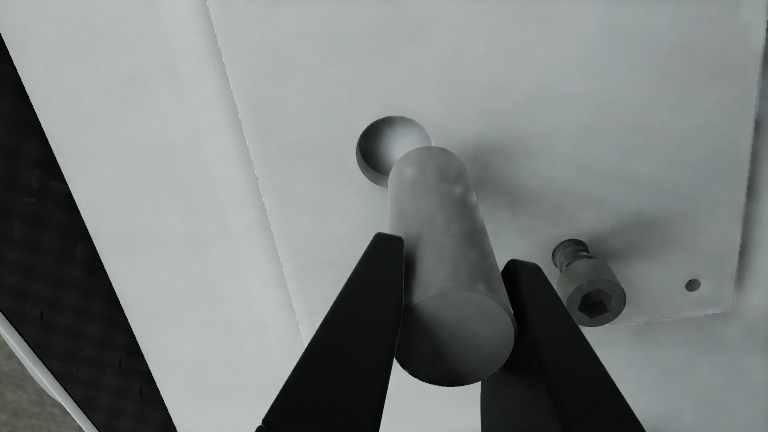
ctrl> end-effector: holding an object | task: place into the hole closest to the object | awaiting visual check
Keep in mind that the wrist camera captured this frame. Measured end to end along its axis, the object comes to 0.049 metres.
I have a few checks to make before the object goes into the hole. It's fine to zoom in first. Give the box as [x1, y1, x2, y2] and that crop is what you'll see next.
[170, 0, 560, 390]
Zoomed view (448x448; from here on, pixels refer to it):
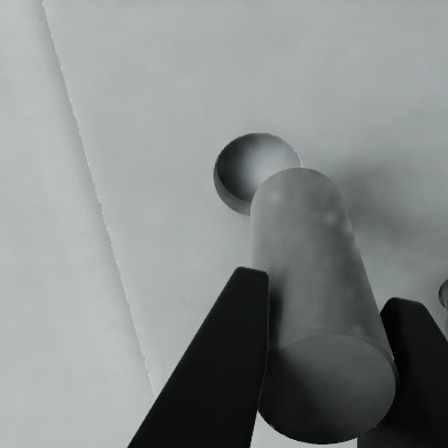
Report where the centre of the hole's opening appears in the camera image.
[258, 176]
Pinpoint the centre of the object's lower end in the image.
[297, 210]
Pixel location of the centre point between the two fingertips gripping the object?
[305, 306]
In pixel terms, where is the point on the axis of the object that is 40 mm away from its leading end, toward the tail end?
[318, 343]
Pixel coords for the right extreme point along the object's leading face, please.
[343, 207]
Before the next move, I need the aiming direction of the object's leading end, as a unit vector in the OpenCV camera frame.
[0.00, -0.45, 0.89]
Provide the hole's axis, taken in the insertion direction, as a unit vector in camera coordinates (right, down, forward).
[0.02, -0.46, 0.89]
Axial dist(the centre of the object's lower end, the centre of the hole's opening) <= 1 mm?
no
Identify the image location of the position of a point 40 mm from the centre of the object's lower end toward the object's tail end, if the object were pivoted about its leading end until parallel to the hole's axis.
[312, 344]
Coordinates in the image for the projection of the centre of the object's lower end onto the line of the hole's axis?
[258, 207]
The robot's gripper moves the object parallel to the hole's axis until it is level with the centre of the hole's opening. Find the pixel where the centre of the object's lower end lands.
[293, 179]
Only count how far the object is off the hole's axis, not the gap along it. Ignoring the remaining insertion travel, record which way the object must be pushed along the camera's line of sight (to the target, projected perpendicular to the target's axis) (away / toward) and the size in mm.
Toward, 1 mm
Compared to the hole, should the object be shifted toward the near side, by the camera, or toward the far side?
Toward the near side, 1 mm.
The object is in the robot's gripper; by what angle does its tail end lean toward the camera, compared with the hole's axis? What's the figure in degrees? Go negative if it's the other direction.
0
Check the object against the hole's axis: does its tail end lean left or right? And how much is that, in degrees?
right, 1°
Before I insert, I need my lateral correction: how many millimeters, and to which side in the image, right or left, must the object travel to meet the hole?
7 mm, left
